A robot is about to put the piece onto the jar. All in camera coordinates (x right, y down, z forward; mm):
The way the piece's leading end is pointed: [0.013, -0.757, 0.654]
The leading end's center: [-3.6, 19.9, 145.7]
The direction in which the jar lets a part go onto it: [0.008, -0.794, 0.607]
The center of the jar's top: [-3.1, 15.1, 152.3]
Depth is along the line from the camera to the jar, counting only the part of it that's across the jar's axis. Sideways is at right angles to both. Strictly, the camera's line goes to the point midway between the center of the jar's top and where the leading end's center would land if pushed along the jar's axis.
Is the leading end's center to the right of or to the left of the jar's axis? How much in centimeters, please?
Left, 0.05 cm
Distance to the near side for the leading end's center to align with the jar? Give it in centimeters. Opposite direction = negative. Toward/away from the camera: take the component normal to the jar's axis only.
-0.24
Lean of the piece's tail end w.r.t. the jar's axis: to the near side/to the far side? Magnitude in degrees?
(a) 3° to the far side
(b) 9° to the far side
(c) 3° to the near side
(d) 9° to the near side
c
